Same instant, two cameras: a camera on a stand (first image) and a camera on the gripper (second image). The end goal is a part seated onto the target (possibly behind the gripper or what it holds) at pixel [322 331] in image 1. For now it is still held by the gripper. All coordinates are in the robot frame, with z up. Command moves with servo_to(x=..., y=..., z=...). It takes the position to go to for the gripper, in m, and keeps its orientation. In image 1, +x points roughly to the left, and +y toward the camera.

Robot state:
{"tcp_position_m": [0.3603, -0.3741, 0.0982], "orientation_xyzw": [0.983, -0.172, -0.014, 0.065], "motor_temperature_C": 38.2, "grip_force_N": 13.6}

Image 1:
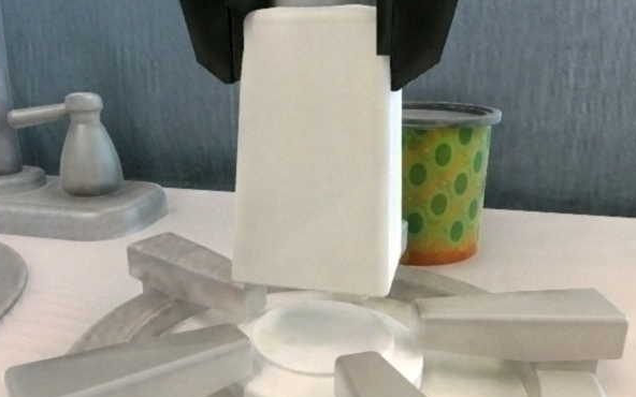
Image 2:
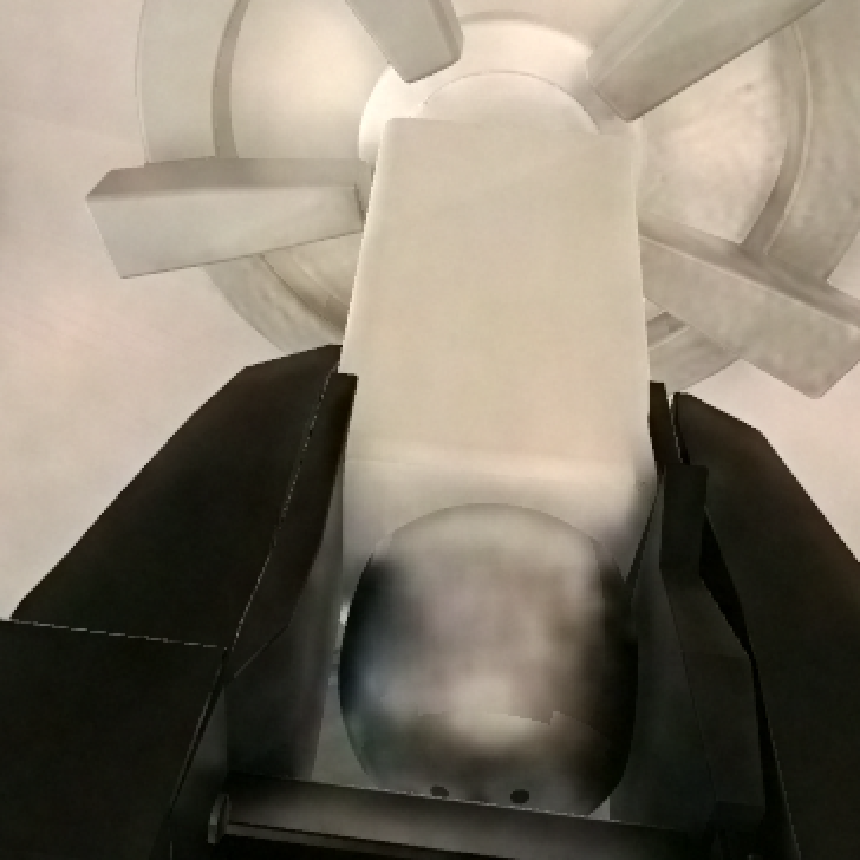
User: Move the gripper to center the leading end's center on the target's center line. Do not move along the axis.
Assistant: servo_to(x=0.3601, y=-0.3746, z=0.0982)
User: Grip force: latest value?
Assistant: 13.6 N
